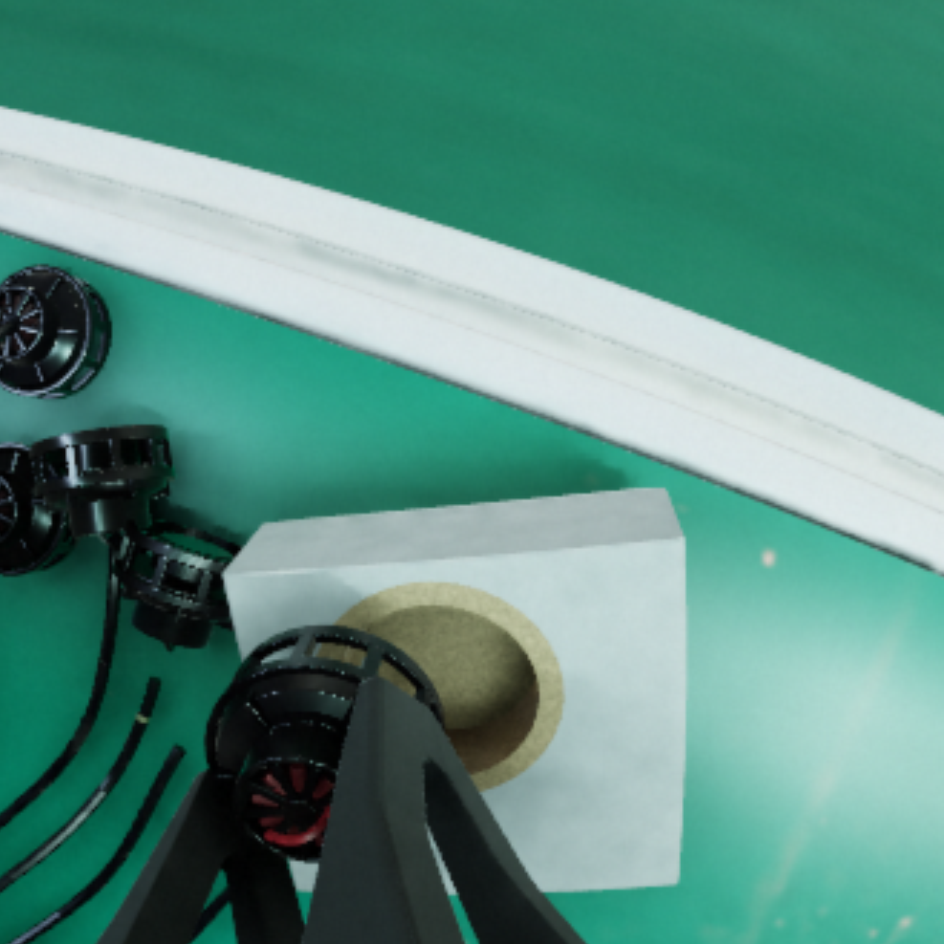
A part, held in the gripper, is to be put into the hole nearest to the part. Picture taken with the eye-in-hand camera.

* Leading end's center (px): [335, 719]
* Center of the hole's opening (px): [436, 696]
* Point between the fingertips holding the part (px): [309, 741]
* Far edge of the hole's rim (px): [409, 773]
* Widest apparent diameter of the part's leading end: 218 px
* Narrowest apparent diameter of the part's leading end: 173 px
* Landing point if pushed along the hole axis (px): [360, 657]
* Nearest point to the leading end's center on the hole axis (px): [420, 762]
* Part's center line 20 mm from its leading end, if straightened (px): [307, 786]
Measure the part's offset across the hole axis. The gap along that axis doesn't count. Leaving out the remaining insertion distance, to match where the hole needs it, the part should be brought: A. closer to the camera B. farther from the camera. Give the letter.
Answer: B
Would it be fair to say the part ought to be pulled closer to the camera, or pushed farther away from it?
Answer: pushed
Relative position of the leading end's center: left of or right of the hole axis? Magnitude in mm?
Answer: 16.6 mm left
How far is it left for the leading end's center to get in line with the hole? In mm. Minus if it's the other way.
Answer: -16.6
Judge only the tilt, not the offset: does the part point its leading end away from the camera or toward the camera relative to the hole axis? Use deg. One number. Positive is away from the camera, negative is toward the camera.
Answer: -1
